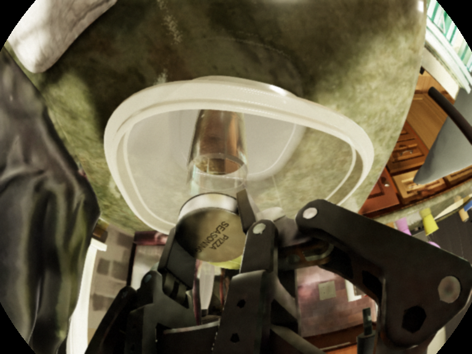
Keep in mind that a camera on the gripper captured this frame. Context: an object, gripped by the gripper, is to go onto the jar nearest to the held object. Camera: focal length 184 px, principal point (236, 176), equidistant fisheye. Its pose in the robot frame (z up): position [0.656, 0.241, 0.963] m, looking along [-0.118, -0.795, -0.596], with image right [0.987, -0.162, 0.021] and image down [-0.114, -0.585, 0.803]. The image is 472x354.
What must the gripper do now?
Swing the object's tail end 28° away from the camera, pivoting on its leading end. Move the object 10 mm toward the camera. Then push it straight on.
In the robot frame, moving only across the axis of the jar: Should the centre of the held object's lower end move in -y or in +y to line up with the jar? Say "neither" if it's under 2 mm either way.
+y
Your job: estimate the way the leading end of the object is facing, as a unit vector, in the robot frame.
[-0.11, -0.46, -0.88]
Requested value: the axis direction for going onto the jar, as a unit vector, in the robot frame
[0.00, 0.00, -1.00]
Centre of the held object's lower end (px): (214, 222)
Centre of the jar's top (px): (216, 190)
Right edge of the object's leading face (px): (250, 224)
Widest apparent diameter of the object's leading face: 72 px
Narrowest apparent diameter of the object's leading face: 56 px
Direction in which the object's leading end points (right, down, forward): [-0.06, -0.43, 0.90]
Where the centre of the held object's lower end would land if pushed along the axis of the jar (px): (215, 198)
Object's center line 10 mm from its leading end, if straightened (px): (214, 238)
